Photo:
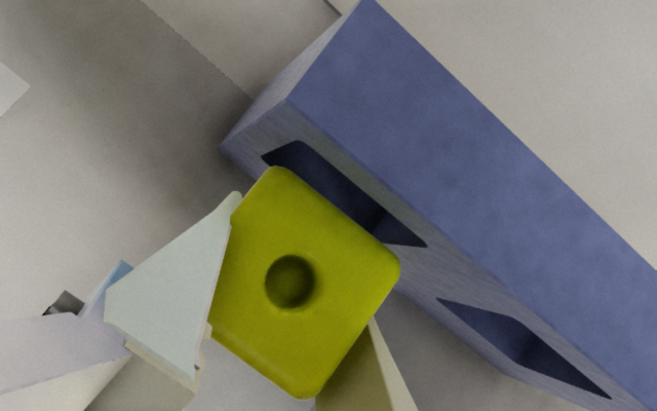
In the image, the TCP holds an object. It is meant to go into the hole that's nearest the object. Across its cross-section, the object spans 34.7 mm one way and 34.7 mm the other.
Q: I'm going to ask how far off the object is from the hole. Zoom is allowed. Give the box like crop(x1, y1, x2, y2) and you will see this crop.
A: crop(170, 21, 560, 411)
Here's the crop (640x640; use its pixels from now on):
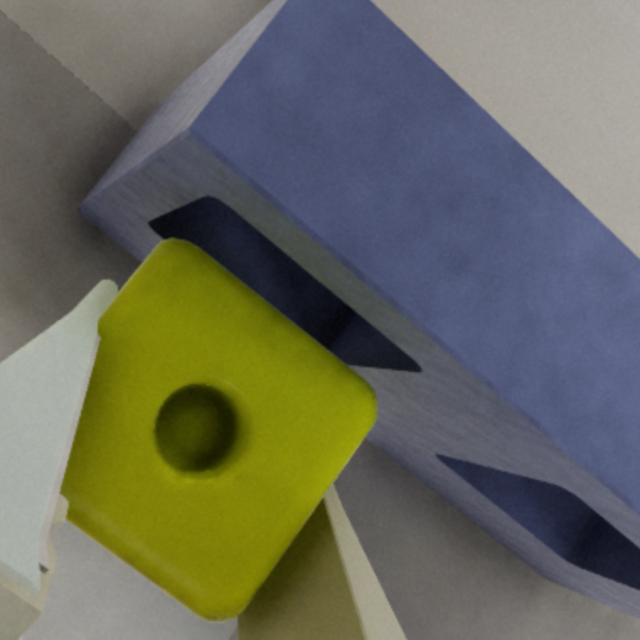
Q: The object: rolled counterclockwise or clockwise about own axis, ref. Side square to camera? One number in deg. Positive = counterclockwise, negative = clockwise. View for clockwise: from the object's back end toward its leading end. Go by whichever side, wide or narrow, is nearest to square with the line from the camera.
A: -8
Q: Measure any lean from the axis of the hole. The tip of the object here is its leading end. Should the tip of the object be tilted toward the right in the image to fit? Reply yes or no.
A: no
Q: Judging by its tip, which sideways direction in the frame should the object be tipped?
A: Left
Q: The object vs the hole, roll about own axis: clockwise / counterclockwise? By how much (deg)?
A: 8° counterclockwise
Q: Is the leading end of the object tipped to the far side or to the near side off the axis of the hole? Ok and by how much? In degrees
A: 1° to the near side
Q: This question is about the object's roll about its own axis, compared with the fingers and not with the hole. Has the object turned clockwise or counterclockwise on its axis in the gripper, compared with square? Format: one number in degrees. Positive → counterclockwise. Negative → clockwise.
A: 8
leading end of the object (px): (257, 321)
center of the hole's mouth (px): (273, 291)
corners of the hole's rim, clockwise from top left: (143, 223), (212, 192), (430, 373), (316, 361)
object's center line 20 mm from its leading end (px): (169, 438)
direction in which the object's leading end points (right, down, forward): [0.59, -0.78, 0.19]
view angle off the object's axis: 80°
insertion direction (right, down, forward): [0.56, -0.80, 0.22]
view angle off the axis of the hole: 76°
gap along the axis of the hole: 0.0048 m
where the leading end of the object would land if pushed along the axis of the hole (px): (276, 294)
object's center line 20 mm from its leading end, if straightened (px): (172, 441)
